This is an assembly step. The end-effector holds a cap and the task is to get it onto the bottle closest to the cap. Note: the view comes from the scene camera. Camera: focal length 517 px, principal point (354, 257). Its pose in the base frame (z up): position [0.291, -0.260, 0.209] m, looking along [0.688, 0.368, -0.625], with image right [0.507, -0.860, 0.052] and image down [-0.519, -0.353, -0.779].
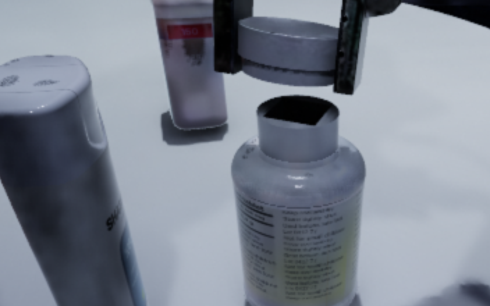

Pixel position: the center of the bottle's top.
(298, 110)
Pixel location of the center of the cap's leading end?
(291, 73)
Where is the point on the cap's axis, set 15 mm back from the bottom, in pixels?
(294, 31)
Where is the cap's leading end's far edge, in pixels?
(290, 63)
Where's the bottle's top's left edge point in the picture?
(256, 110)
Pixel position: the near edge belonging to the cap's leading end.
(291, 85)
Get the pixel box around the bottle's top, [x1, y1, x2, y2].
[256, 94, 339, 128]
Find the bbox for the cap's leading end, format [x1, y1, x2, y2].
[241, 62, 339, 86]
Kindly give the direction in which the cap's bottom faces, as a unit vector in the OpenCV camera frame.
[-0.13, 0.85, 0.52]
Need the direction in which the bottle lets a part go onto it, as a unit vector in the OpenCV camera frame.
[-0.05, 0.78, 0.63]
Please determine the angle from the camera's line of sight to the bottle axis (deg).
67°
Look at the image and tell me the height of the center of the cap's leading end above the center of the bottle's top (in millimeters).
13.8 mm
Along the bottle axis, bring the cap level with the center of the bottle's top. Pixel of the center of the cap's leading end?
(292, 108)
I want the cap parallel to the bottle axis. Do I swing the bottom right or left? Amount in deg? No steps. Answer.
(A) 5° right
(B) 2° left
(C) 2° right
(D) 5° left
A
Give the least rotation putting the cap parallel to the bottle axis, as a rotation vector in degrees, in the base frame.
[0, -9, 0]
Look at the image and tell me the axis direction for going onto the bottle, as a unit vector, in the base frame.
[0.00, 0.00, -1.00]
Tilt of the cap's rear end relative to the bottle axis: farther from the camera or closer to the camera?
Farther
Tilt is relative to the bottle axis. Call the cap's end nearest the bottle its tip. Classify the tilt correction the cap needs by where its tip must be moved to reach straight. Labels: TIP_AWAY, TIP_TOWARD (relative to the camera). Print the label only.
TIP_AWAY
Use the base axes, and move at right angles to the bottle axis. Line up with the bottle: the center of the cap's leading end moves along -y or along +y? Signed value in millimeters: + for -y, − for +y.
3.0
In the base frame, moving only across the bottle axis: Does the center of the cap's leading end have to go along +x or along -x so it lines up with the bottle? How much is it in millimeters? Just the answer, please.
-x, 0.2 mm
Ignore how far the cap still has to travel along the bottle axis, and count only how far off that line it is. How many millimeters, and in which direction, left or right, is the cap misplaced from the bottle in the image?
2.3 mm, left
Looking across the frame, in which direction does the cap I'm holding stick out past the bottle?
To the left.
